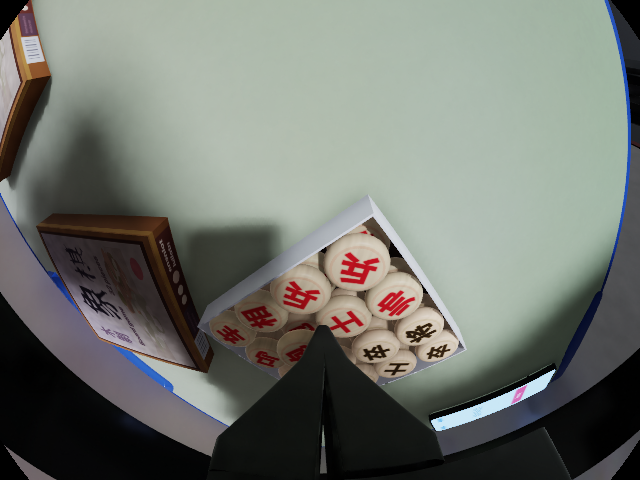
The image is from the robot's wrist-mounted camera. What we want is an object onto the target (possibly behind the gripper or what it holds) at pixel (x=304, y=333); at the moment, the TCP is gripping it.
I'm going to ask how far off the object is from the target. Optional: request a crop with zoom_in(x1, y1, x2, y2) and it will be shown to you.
zoom_in(250, 260, 350, 360)
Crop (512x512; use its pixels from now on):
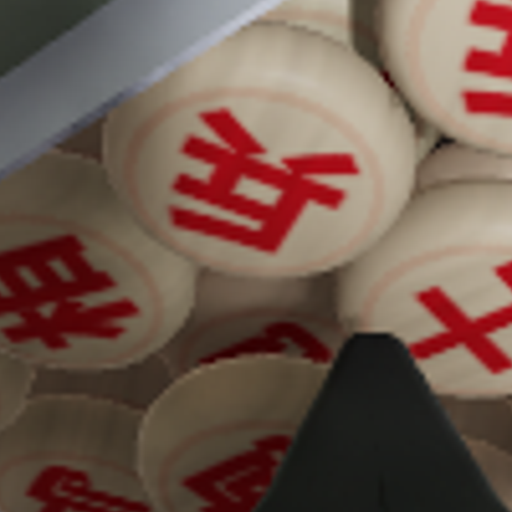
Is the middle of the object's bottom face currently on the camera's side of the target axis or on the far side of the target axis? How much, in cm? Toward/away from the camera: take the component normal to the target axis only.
0.39 cm to the camera's side
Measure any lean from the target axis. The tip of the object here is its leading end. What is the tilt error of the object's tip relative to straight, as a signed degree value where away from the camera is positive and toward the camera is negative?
+5°
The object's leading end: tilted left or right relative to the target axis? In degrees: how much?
1° left
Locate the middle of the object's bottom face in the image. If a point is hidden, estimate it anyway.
[277, 432]
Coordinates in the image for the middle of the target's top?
[279, 375]
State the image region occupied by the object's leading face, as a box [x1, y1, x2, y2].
[151, 346, 404, 506]
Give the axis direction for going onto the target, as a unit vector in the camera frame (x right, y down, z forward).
[0.05, -0.53, 0.85]
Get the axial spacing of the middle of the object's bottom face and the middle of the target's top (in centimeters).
1.02
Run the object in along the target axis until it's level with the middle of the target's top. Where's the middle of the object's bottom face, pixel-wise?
[286, 353]
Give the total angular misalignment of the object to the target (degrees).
6
